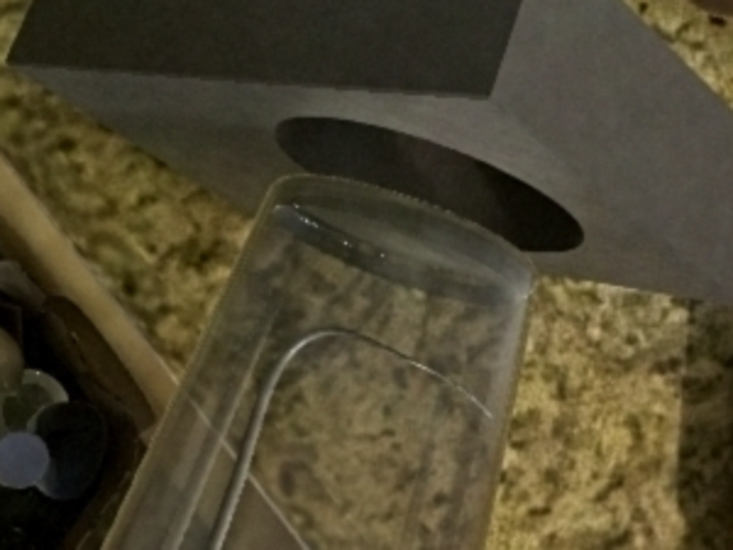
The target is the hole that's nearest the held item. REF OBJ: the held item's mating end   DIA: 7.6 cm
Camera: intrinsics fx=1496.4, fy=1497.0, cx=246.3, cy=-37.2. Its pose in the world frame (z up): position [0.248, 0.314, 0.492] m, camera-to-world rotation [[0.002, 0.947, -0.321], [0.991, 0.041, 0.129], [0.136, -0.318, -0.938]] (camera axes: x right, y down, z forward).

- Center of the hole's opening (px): x=424, y=187
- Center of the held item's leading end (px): x=404, y=227
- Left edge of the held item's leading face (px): x=275, y=181
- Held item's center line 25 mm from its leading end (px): x=374, y=320
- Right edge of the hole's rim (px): x=581, y=243
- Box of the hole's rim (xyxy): [273, 116, 584, 252]
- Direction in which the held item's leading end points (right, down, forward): [0.34, -0.88, 0.34]
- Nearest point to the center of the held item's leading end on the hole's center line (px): x=412, y=225
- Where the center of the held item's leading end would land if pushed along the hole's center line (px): x=417, y=189
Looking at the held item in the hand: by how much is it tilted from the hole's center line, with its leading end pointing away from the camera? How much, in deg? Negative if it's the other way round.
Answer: 0
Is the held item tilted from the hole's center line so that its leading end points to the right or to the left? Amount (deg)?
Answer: 1 degree left
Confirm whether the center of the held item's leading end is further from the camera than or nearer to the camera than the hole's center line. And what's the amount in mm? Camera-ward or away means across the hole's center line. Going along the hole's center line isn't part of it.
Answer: Hard to tell from this view: somewhere between 2.0 mm nearer and 8.0 mm further. A closer look or another angle would help.
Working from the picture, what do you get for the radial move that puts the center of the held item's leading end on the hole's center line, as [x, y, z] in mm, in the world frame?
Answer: [0.3, 0.7, 5.0]
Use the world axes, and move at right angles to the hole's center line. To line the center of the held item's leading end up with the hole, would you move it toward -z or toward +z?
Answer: +z
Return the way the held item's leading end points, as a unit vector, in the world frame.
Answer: [-0.94, 0.35, 0.00]
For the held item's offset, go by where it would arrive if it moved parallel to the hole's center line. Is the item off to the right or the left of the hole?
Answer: It's off to the left.
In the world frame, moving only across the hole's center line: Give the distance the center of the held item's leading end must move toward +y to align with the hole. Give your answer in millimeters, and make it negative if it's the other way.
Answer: 0.7
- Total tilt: 1 degree
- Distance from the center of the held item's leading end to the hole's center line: 5.0 mm
